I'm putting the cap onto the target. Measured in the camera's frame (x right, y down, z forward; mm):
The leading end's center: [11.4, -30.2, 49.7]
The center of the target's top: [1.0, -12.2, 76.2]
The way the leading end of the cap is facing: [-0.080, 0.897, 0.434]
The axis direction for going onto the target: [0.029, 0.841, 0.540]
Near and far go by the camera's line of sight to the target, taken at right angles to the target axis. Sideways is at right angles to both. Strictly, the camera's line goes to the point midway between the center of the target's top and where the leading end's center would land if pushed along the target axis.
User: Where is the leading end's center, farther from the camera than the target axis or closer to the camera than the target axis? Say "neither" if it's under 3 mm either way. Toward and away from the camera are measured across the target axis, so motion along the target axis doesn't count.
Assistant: Closer
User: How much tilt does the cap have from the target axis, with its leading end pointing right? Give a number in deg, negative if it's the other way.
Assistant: -6
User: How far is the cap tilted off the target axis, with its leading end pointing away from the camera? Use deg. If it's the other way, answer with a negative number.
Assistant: -7
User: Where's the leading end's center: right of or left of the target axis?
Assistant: Right
